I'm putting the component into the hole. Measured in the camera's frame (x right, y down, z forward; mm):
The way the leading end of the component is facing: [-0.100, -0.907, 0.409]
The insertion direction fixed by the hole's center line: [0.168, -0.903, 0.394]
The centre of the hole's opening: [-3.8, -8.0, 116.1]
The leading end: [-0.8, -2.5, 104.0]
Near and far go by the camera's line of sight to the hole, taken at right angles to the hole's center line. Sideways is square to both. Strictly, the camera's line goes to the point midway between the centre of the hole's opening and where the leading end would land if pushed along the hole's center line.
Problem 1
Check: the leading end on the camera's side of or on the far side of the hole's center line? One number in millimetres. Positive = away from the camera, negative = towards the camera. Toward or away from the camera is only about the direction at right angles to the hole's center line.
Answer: -9

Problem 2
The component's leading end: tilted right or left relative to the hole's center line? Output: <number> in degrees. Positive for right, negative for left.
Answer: -15

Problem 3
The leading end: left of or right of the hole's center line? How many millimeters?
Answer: right, 4 mm

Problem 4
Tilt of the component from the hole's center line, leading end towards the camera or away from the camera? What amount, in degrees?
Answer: away, 2°
